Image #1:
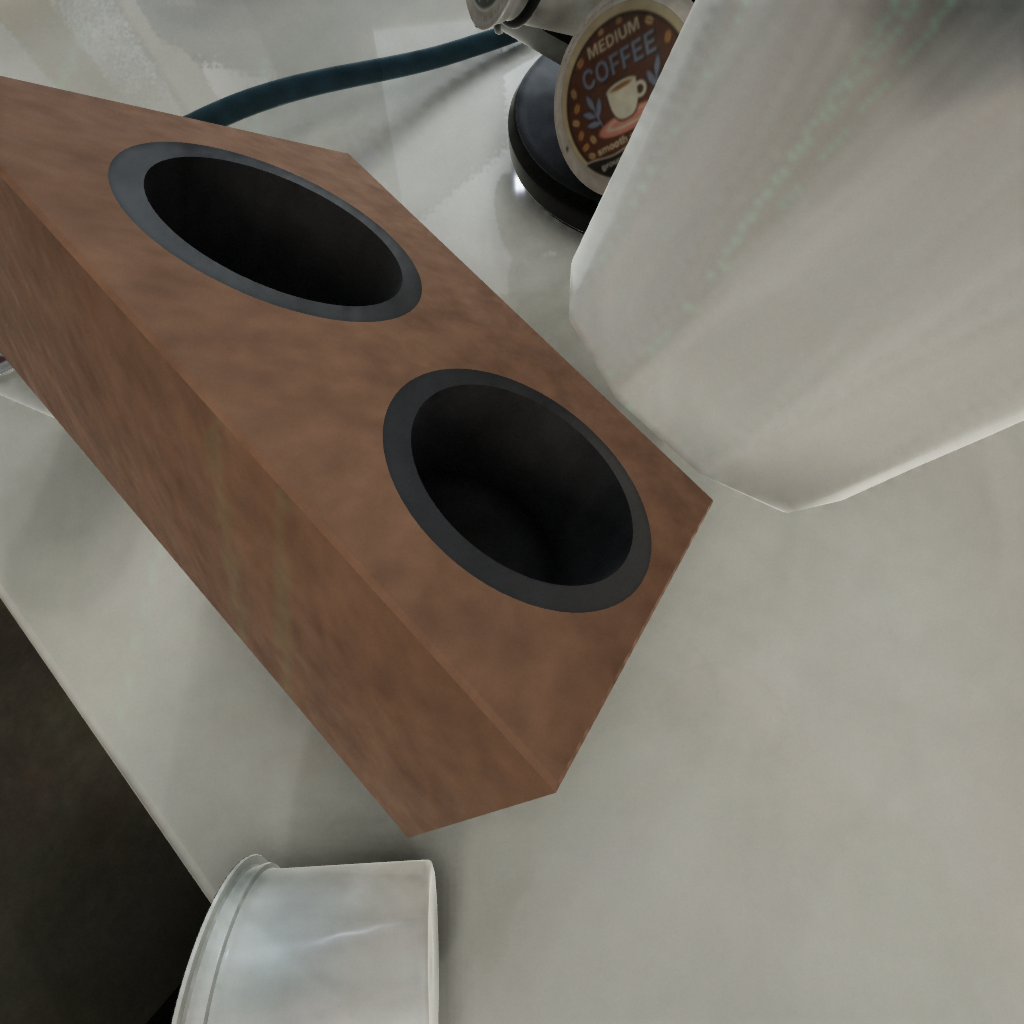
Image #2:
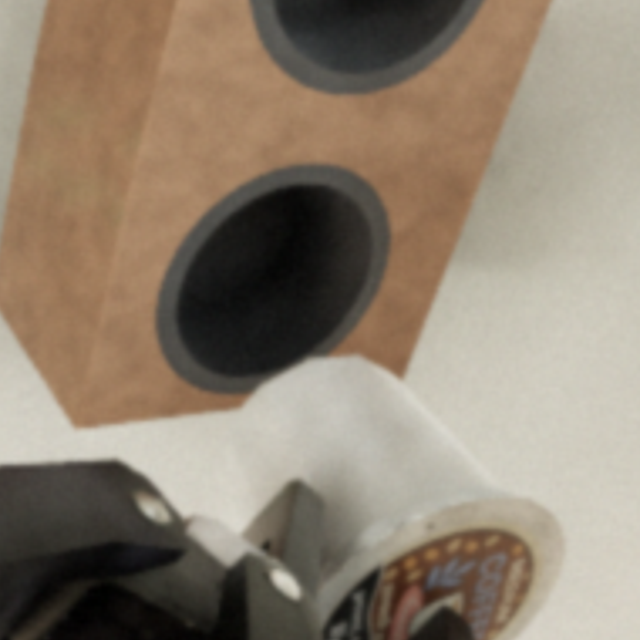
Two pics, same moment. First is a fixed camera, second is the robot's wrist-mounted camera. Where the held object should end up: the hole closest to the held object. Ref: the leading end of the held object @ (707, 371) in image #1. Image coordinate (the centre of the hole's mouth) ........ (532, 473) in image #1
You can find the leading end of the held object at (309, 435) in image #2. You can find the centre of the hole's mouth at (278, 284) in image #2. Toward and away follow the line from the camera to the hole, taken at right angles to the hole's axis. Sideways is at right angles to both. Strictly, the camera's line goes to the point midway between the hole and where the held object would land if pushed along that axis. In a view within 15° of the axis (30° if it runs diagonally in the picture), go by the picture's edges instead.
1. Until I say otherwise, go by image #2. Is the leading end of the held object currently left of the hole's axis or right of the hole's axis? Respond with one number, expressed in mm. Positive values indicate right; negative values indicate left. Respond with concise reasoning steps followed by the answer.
Leading end at (309, 435), hole at (278, 284)
Gap along the axis ≈ 34.9 mm
Pushed straight in, it lands at (218, 330)
Its miss has a component of 74.9 px left
Scale that way ≈ 4.99 px/mm
Offset = 74.9 / 4.99 = 15.0 mm
So: -15.0
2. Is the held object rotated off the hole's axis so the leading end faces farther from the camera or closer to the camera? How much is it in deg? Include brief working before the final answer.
If it were straight, the held object would be seen about 53° from end-on
It's seen about 49° from end-on
Its tail end leans 53 - 49 = 4° closer to the camera, so its leading end points farther from the camera
So: farther, 4 degrees
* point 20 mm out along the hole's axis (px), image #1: (599, 390)
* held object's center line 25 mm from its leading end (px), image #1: (980, 101)
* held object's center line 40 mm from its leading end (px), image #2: (414, 592)
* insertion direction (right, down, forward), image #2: [-0.53, -0.63, 0.57]
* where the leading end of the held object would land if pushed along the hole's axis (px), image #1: (541, 541)
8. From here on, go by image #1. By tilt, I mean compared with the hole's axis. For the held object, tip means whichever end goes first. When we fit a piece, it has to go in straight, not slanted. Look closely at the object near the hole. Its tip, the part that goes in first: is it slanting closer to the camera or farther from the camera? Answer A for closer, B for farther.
B
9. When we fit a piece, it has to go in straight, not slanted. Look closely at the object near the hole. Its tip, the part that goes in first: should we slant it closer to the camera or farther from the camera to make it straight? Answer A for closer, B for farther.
A
